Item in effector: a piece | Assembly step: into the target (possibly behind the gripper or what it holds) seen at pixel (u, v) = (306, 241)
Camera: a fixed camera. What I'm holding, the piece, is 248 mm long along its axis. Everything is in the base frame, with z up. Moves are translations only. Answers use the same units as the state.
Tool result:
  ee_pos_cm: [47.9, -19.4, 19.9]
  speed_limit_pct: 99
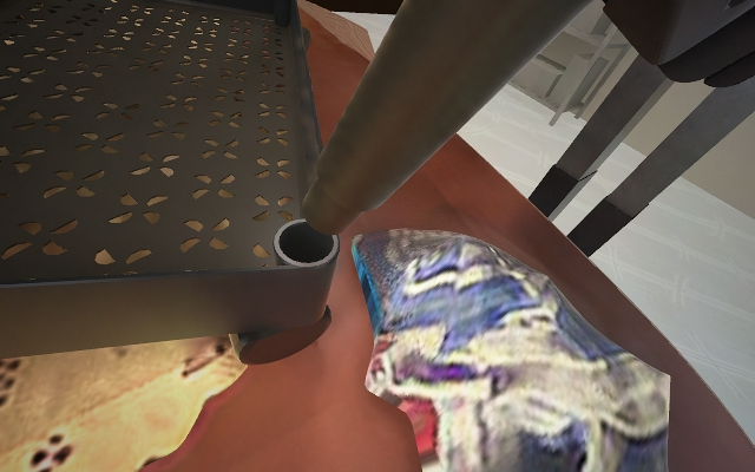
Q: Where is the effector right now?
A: [47.9, -19.4, 19.9]

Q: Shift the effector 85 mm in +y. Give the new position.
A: [47.9, -10.9, 19.9]

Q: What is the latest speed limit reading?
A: 99%

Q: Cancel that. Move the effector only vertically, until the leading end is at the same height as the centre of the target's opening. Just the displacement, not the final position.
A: [0.0, 0.0, -1.0]
